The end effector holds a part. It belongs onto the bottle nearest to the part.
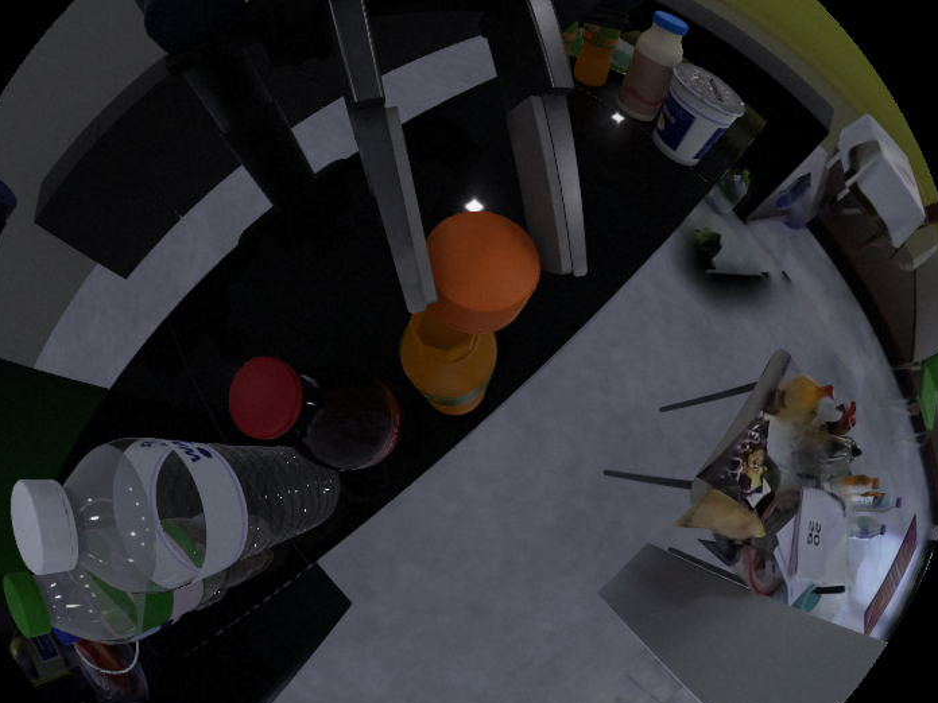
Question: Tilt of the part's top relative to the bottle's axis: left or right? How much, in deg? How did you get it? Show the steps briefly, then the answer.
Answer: Bottom at (474, 284)
10 mm back along its center line: (479, 269)
If it were straight, that would be at (475, 269)
The difference has a component of 4.1 px right
At about 3.54 px/mm, that's 4.1 / 3.54 = 1.2 mm
Its top leans asin(1.2 / 10) = 7° that way, so its bottom points left
Answer: 7° right
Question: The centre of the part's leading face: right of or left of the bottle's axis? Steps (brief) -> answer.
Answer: Bottom at (474, 284), bottle at (443, 321)
Gap along the axis ≈ 29.2 mm
Pushed straight on, it lands at (473, 317)
Its miss has a component of 30.0 px right
Scale that way ≈ 2.61 px/mm
Offset = 30.0 / 2.61 = 11.5 mm
Answer: right
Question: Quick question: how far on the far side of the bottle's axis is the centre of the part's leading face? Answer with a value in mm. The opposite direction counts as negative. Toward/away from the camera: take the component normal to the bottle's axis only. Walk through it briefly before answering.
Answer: Bottom at (474, 284), bottle at (443, 321)
Gap along the axis ≈ 29.2 mm
Pushed straight on, it lands at (473, 317)
Its miss has a component of 1.6 px farther from the camera
Scale that way ≈ 2.44 px/mm
Offset = 1.6 / 2.44 = 0.7 mm
Answer: 0.7
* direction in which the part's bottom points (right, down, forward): [-0.06, 0.22, 0.97]
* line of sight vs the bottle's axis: 20°
